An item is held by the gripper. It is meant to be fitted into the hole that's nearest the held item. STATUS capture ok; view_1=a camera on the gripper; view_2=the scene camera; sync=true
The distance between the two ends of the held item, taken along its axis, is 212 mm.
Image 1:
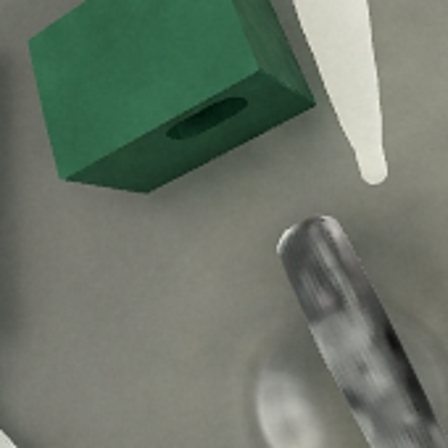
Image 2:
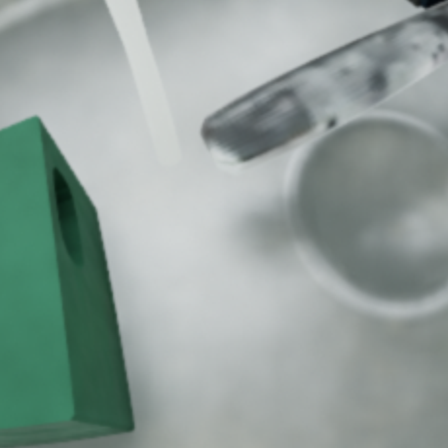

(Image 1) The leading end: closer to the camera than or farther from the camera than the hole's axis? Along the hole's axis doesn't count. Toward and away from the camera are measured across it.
Farther
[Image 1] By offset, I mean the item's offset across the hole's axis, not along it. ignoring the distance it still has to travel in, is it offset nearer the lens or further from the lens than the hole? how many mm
further from the lens, 3.2 mm
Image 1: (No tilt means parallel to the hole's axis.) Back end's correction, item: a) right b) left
b
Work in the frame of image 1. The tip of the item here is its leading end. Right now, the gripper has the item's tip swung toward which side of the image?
Left
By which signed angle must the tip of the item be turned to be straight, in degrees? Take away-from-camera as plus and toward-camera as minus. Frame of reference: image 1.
-7°
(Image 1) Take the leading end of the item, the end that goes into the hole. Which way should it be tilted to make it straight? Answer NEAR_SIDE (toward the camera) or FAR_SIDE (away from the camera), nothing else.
NEAR_SIDE
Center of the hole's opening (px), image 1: [207, 119]
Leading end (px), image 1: [301, 224]
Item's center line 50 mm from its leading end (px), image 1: [400, 426]
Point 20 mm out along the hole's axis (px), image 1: [236, 197]
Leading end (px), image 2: [209, 150]
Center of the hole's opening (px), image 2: [68, 216]
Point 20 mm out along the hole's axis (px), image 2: [168, 183]
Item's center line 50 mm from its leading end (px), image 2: [390, 59]
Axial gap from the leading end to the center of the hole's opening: 30.7 mm
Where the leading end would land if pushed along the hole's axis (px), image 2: [74, 196]
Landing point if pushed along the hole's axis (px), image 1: [253, 106]
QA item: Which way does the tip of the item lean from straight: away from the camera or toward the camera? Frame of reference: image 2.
The tip leans 2° away from the camera.
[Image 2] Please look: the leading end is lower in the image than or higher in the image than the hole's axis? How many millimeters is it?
Higher, 3.5 mm
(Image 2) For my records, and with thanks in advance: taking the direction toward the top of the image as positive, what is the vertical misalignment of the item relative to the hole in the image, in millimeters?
+3.5 mm
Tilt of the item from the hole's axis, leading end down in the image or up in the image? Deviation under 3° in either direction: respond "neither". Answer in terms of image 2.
Down
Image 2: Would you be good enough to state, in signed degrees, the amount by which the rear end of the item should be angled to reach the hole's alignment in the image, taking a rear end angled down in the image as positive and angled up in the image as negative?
+7°
